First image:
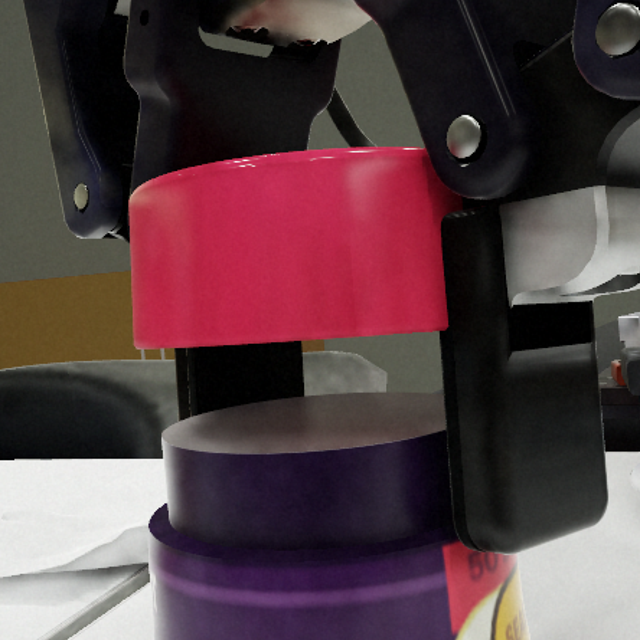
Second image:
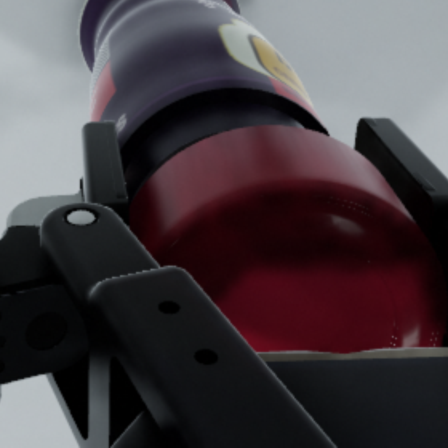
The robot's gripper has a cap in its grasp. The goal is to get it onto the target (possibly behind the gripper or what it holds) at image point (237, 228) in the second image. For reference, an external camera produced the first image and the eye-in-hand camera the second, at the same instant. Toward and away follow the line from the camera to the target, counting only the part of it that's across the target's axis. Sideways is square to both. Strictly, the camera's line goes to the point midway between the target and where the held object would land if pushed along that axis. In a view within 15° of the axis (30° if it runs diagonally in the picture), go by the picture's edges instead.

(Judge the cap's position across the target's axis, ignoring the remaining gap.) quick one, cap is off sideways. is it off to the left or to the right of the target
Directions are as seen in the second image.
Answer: to the right
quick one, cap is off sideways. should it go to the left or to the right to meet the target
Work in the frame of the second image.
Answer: to the left
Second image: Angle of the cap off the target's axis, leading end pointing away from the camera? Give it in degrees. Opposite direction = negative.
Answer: +4
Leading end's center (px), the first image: (325, 336)
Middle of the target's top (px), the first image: (318, 418)
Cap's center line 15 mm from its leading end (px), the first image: (317, 224)
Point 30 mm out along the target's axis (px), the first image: (298, 194)
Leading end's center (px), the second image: (259, 257)
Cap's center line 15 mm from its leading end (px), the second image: (279, 308)
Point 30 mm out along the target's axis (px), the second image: (279, 338)
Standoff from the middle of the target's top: 10.9 mm
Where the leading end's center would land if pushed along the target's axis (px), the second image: (245, 223)
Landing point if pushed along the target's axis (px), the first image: (333, 417)
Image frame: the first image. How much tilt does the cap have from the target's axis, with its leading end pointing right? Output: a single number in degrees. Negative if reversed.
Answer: -1
